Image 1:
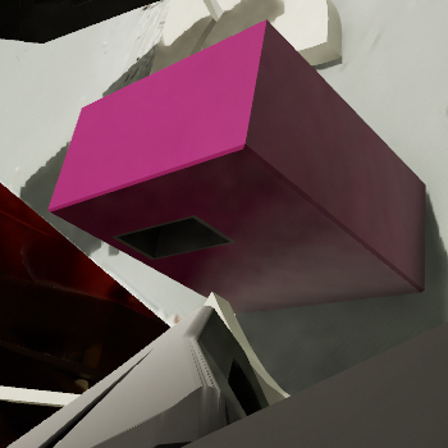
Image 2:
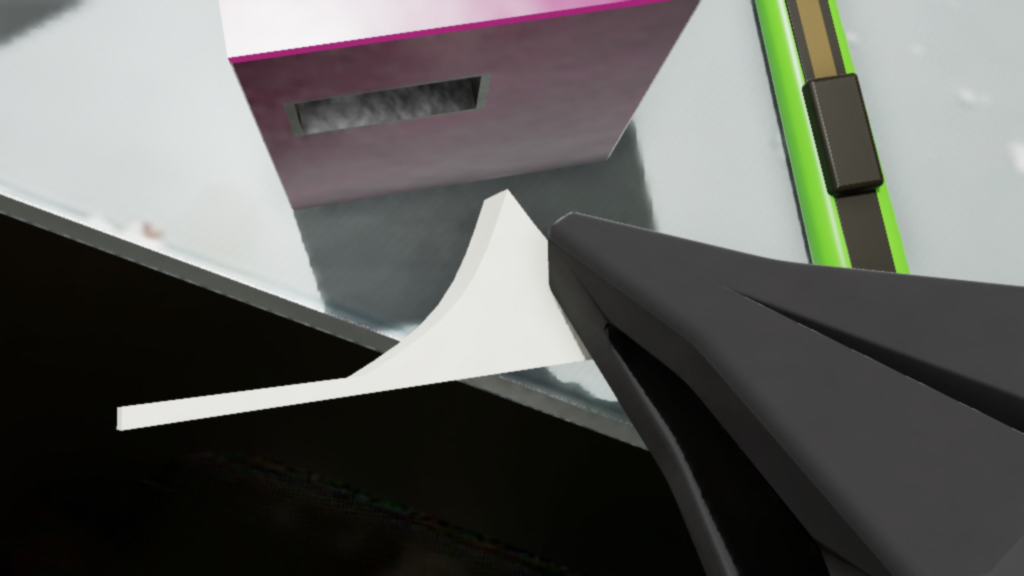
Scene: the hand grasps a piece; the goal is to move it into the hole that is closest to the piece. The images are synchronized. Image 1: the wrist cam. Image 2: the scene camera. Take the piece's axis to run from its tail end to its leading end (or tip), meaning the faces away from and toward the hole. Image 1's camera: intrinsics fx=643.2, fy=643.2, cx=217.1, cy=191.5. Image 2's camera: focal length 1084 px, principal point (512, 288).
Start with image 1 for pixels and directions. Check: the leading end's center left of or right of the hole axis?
Right
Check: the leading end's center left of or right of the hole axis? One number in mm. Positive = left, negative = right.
-13.6
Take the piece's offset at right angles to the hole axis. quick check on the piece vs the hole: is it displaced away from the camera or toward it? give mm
toward the camera, 5.6 mm
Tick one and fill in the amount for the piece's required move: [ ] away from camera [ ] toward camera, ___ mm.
Away from camera, 5.6 mm
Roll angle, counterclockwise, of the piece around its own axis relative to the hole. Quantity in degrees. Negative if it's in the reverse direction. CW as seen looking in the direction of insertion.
-17
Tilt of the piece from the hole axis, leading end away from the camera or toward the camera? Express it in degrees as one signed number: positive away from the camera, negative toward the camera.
-6
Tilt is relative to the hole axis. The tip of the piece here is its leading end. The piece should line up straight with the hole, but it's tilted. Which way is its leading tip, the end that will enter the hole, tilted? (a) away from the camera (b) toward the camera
b
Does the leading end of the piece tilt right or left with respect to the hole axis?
Left
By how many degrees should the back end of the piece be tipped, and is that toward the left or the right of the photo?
3°, toward the left.
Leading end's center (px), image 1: (220, 296)
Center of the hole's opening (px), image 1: (171, 239)
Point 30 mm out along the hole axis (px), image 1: (144, 363)
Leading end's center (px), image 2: (496, 194)
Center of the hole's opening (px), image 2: (389, 106)
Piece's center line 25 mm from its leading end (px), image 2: (519, 362)
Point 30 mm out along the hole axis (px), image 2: (426, 310)
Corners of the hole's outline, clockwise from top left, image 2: (293, 103), (481, 76), (475, 108), (303, 134)
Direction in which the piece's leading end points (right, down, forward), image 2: [-0.14, -0.99, 0.05]
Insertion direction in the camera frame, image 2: [-0.19, -0.97, 0.16]
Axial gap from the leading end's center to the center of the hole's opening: 13.7 mm
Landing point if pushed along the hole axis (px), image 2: (479, 107)
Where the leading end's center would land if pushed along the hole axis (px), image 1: (230, 240)
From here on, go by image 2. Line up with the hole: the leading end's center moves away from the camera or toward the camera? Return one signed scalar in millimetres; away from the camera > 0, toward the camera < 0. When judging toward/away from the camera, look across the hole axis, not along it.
-7.2
